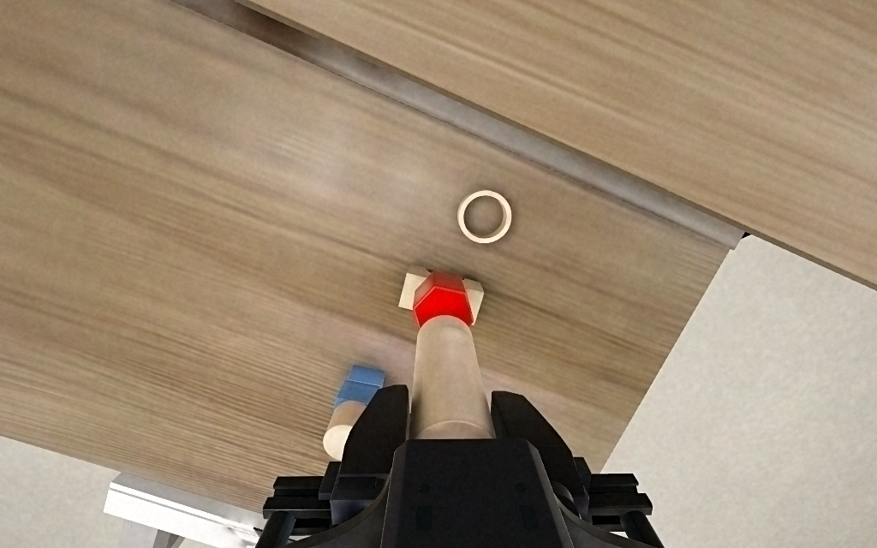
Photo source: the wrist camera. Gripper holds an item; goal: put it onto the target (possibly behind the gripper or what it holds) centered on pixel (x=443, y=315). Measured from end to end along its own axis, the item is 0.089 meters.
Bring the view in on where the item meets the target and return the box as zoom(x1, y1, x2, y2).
zoom(310, 290, 540, 520)
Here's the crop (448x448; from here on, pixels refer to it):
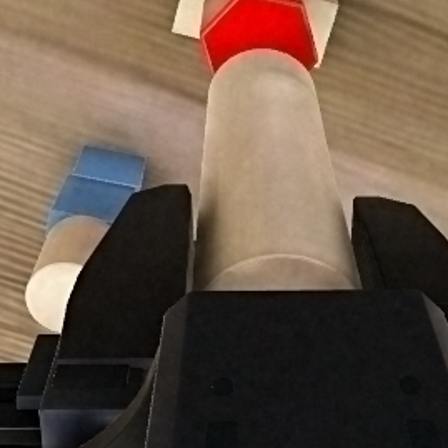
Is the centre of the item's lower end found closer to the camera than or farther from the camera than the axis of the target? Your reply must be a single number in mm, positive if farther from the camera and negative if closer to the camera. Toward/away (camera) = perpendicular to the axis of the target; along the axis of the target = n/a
-4.3
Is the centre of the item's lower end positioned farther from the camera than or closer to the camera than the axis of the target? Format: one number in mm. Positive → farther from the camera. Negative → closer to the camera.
-4.3
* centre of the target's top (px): [259, 49]
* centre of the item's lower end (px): [261, 96]
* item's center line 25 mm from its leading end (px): [266, 141]
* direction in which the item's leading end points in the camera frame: [-0.02, -0.26, 0.96]
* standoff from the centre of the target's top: 47.5 mm
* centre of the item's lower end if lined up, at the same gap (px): [264, 111]
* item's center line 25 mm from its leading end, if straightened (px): [265, 140]
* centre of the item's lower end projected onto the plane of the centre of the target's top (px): [257, 37]
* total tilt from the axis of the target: 1°
